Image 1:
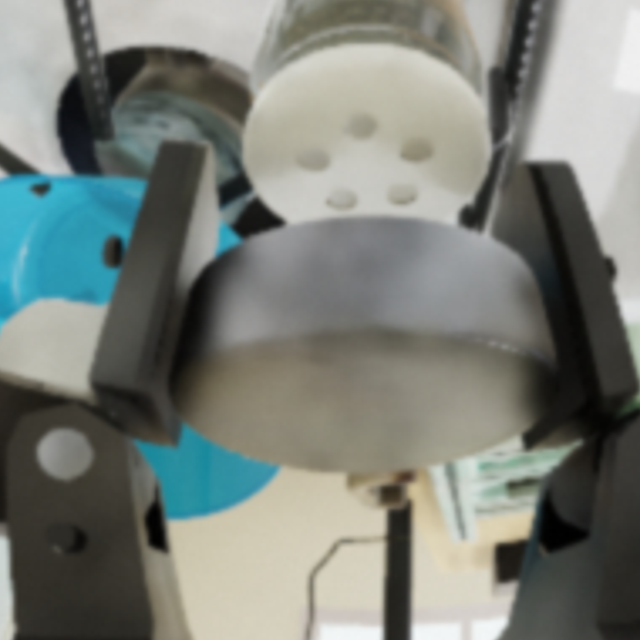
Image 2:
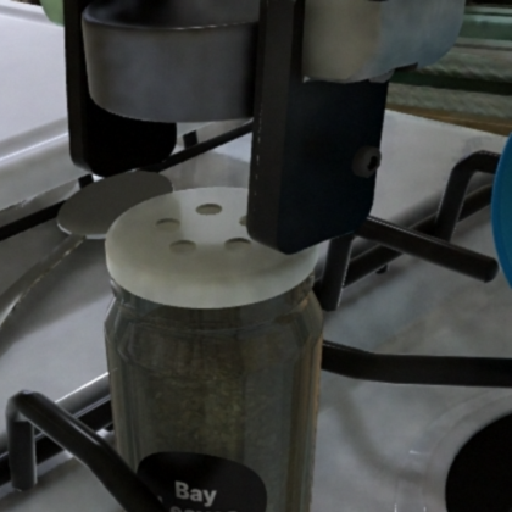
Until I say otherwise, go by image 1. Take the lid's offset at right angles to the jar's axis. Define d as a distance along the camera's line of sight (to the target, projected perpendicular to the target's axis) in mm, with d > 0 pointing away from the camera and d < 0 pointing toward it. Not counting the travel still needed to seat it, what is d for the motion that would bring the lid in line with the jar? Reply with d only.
-2
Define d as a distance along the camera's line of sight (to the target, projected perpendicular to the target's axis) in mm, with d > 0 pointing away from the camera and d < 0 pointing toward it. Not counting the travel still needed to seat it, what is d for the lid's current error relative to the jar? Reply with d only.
2
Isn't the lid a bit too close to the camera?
No
